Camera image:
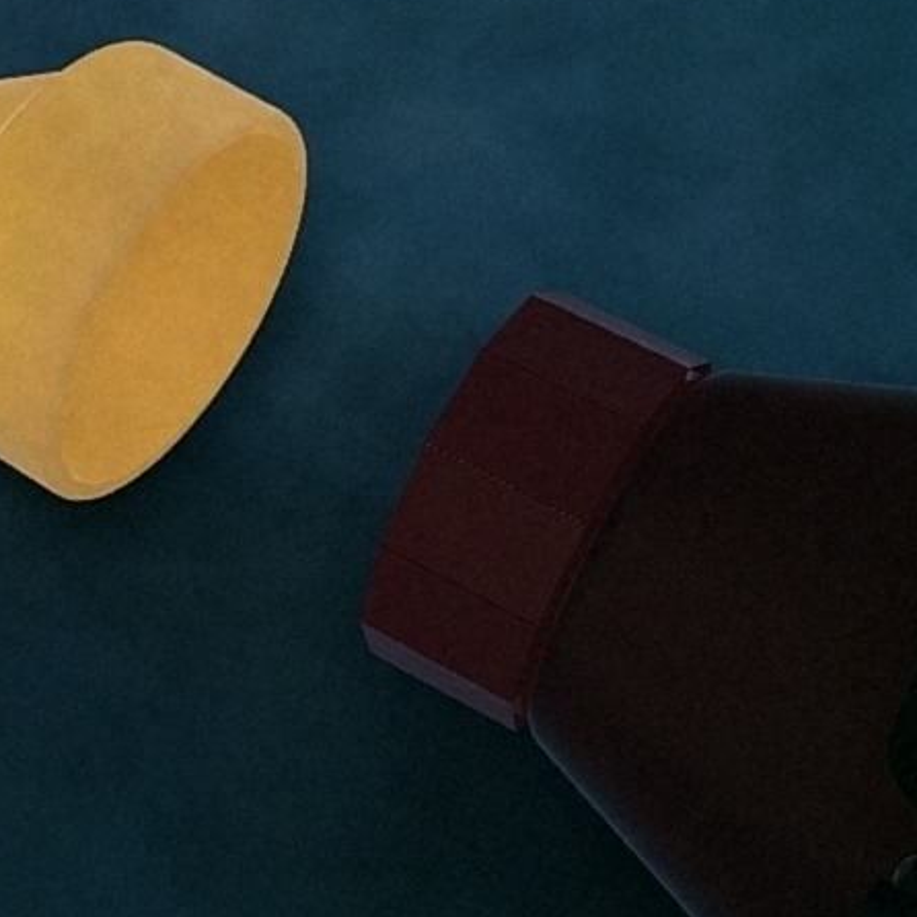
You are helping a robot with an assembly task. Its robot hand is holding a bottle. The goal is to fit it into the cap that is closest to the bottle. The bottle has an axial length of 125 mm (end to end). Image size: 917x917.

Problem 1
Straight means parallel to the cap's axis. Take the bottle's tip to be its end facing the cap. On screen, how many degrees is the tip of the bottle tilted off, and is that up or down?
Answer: 3°, down
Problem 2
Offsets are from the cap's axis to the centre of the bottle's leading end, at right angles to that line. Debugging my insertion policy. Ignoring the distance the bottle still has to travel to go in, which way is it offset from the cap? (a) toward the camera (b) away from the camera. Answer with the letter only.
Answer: a
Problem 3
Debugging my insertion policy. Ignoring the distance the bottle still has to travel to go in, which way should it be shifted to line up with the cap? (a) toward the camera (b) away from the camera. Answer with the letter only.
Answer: b
